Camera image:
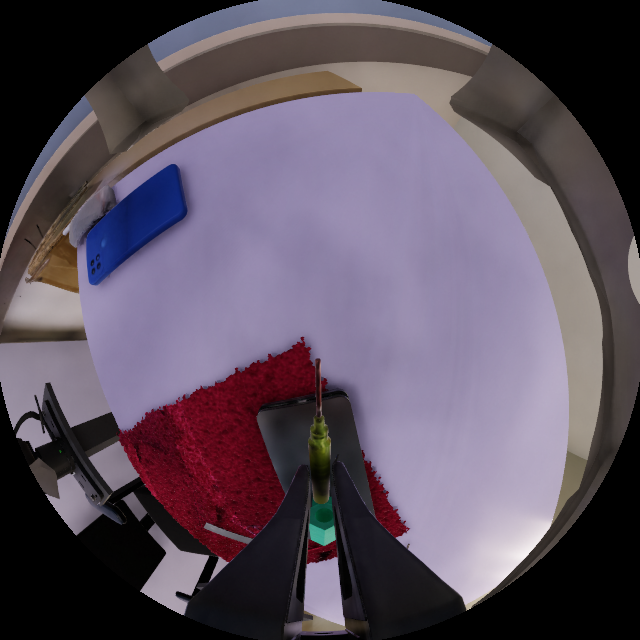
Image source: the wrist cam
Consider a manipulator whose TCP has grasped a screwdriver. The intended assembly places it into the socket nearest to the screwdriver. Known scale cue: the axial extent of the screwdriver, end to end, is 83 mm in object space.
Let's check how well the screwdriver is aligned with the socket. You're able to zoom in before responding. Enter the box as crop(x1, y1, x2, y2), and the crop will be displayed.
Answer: crop(290, 450, 390, 550)
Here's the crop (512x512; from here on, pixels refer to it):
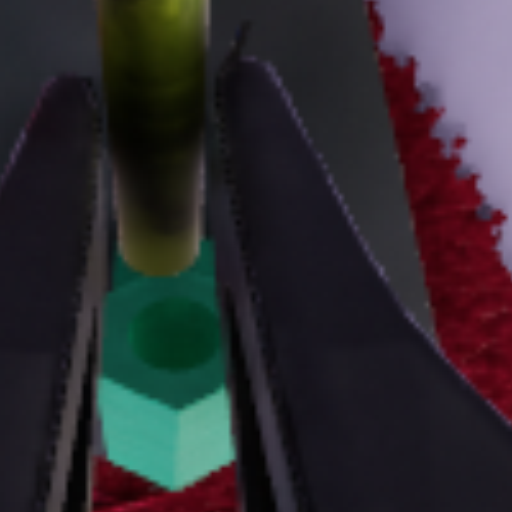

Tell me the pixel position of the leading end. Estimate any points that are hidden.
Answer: (160, 247)

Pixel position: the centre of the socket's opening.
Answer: (175, 334)

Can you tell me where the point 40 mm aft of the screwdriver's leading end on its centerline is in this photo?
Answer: (152, 13)

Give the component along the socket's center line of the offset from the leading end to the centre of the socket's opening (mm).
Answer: 21.6 mm

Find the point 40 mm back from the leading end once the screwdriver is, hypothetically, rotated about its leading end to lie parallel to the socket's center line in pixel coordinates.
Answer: (158, 37)

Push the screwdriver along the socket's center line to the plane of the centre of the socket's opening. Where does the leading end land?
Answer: (160, 319)

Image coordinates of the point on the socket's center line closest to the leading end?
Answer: (176, 265)

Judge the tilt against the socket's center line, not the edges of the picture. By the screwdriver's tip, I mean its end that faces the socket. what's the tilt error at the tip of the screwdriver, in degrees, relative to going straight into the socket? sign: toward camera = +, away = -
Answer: +4°

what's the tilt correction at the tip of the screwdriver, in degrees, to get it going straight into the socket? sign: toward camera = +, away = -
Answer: -4°
